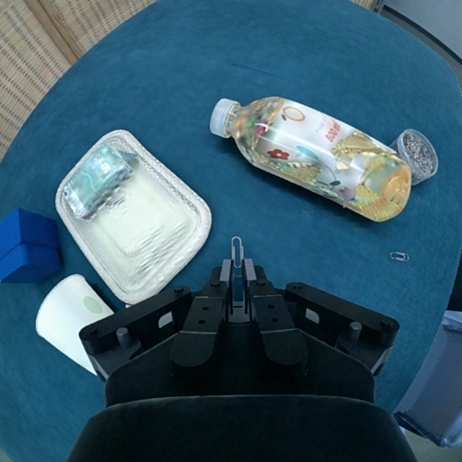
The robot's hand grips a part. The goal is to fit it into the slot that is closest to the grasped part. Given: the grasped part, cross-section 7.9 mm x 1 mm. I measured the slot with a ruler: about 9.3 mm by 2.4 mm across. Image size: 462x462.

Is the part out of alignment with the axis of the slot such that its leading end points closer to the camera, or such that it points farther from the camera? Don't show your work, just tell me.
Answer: closer

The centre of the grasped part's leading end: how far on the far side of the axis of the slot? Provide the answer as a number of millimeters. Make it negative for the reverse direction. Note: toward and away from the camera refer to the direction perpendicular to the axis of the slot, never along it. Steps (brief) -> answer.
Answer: Leading end at (238, 277), slot at (236, 306)
Gap along the axis ≈ 21.6 mm
Pushed straight in, it lands at (238, 303)
Its miss has a component of 3.1 px farther from the camera
Scale that way ≈ 0.68 px/mm
Offset = 3.1 / 0.68 = 4.6 mm
Answer: 4.6

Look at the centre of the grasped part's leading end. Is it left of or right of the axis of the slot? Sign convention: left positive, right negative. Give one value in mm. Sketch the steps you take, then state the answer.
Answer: Leading end at (238, 277), slot at (236, 306)
Gap along the axis ≈ 21.6 mm
Pushed straight in, it lands at (238, 303)
Its miss has a component of 2.2 px right
Scale that way ≈ 1.37 px/mm
Offset = 2.2 / 1.37 = 1.6 mm
Answer: -1.6
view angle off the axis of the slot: 60°
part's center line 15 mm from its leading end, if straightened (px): (237, 256)
